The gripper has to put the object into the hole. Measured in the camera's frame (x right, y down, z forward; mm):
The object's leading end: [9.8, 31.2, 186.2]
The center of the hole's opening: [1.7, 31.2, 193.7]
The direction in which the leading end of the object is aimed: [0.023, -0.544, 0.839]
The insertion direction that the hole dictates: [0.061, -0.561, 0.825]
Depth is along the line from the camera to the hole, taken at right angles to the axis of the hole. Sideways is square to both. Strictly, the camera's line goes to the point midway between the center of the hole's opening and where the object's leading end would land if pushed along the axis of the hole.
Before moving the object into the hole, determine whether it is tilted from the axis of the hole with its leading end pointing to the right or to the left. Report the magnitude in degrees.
2° left
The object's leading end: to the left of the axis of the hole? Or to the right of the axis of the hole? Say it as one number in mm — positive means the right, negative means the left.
8.4
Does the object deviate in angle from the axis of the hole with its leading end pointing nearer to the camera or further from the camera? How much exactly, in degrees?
1° further
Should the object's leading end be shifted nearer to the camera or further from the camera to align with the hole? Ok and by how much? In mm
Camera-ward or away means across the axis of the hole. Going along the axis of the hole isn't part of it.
4.4 mm further
